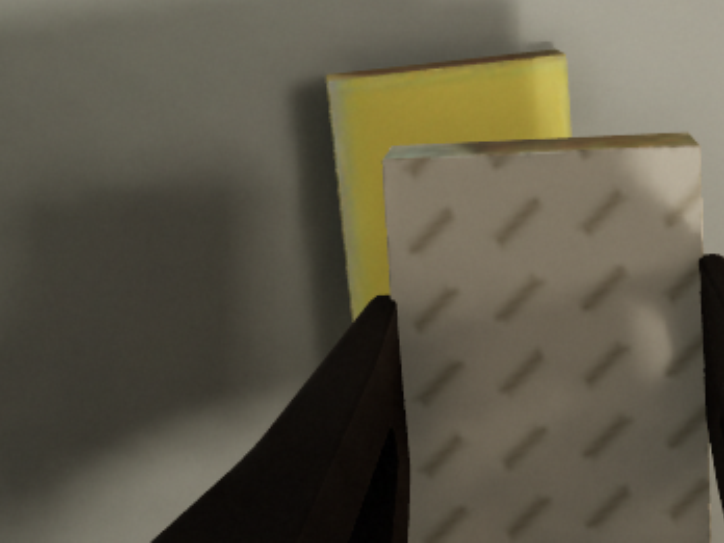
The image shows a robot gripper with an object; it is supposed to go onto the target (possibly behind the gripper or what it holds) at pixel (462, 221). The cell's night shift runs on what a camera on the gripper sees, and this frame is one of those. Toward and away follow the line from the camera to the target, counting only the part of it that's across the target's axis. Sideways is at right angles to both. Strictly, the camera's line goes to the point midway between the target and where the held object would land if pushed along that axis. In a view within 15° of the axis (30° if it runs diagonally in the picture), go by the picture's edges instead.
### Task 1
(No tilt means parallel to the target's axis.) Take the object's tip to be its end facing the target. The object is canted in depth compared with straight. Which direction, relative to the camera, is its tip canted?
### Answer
Away from the camera
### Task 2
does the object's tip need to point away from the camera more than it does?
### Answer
no
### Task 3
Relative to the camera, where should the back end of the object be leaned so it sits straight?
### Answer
Away from the camera
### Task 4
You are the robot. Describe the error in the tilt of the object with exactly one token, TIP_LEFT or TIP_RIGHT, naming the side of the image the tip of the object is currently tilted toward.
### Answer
TIP_RIGHT
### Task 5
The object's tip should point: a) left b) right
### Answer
a
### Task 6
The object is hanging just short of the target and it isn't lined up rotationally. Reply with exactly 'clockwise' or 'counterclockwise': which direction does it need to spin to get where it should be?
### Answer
counterclockwise
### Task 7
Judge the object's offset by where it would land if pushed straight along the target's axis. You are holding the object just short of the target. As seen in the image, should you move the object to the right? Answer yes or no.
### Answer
No
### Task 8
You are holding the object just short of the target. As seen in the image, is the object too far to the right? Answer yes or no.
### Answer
Yes
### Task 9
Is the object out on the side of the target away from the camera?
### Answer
Yes
